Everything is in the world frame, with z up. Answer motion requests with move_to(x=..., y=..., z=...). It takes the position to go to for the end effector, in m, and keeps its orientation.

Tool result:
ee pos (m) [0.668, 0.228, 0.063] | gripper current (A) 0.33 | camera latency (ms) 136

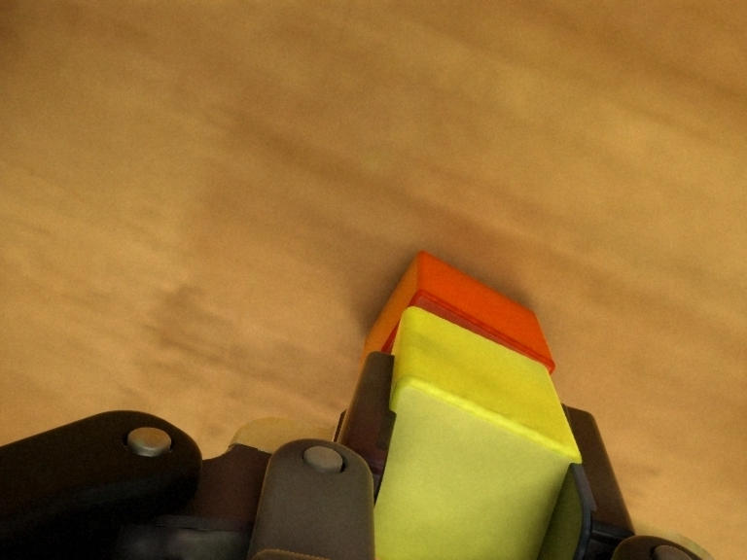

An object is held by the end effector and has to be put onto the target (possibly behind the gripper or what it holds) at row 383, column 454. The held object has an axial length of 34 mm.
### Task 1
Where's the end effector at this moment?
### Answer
[0.668, 0.228, 0.063]

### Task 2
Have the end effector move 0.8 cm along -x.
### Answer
move_to(x=0.660, y=0.228, z=0.063)
